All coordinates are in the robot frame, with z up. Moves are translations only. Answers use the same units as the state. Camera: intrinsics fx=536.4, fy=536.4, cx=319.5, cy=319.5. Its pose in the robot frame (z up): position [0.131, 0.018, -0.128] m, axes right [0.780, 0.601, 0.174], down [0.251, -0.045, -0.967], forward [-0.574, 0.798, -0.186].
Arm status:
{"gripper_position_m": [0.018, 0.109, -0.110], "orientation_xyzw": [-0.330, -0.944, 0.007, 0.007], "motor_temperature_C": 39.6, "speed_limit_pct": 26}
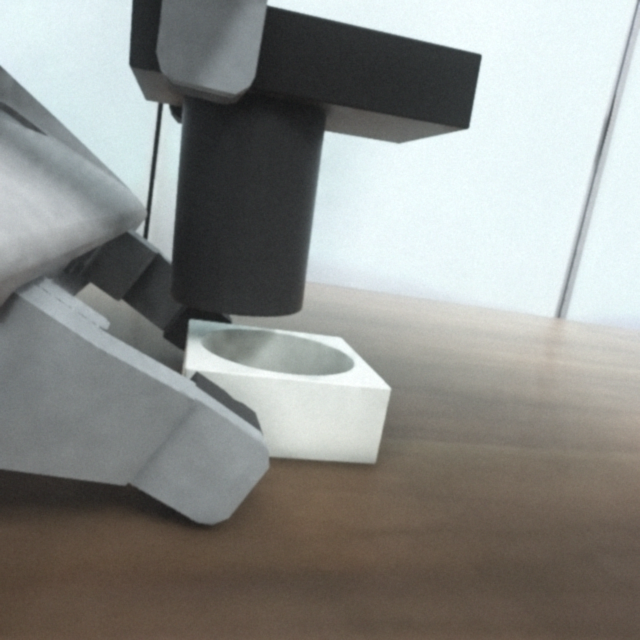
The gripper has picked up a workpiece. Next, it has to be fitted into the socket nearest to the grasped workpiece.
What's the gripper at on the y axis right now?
0.109 m
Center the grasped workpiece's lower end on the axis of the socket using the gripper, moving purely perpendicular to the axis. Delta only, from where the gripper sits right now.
[0.015, 0.003, 0.000]
